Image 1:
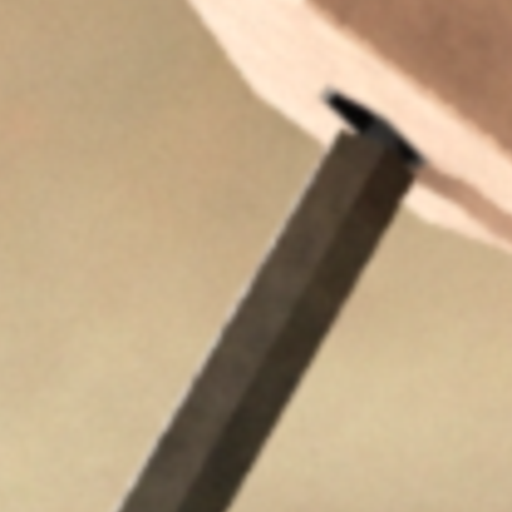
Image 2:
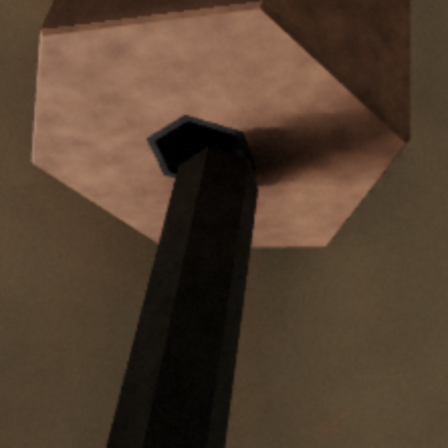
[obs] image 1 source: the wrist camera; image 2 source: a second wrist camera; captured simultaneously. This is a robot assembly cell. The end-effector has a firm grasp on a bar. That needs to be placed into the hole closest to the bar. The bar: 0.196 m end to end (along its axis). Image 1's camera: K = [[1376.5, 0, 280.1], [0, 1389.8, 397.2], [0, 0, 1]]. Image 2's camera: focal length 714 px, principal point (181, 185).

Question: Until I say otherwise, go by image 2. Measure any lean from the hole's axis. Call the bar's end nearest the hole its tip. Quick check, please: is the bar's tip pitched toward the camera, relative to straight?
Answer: No

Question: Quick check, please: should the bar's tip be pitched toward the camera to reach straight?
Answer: Yes

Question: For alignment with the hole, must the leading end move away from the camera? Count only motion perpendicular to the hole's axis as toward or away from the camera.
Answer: No
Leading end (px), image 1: (372, 159)
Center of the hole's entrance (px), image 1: (373, 128)
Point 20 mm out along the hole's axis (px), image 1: (255, 296)
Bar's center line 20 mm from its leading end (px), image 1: (274, 329)
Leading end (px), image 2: (218, 178)
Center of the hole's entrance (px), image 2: (201, 154)
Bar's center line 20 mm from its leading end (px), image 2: (193, 309)
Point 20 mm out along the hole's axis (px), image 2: (169, 299)
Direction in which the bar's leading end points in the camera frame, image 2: [0.17, -0.68, 0.72]
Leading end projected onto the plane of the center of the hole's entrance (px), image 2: (220, 165)
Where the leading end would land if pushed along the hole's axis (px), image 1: (383, 143)

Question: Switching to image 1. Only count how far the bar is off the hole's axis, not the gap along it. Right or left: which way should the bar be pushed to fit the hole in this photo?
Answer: It should be pushed to the left.

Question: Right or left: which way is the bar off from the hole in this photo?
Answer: It's off to the right.
